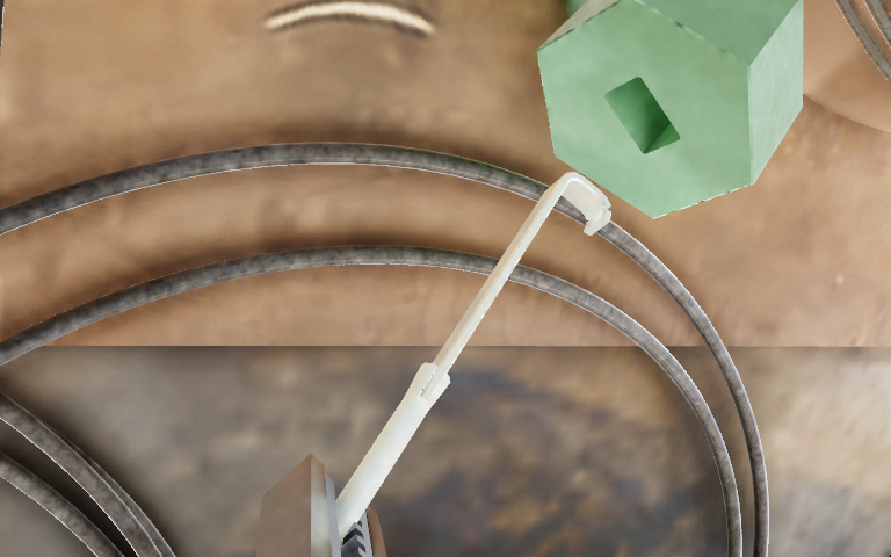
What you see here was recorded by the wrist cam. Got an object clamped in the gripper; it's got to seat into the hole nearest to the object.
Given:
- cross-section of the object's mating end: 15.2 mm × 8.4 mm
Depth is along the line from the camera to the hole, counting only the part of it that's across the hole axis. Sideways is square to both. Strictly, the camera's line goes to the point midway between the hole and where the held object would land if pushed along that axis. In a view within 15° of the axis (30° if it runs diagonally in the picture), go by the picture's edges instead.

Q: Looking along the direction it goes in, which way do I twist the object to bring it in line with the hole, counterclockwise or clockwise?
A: Twist it 13° clockwise.
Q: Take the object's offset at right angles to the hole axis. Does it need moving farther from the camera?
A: No.
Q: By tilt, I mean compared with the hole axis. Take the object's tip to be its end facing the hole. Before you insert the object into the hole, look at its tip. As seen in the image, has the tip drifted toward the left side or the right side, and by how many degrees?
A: The left side, 6 degrees
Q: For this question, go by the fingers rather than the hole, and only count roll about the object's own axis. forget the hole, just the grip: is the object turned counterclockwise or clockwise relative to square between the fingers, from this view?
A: counterclockwise
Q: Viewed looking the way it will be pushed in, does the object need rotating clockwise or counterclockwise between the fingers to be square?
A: clockwise
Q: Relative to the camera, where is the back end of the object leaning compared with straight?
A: Away from the camera
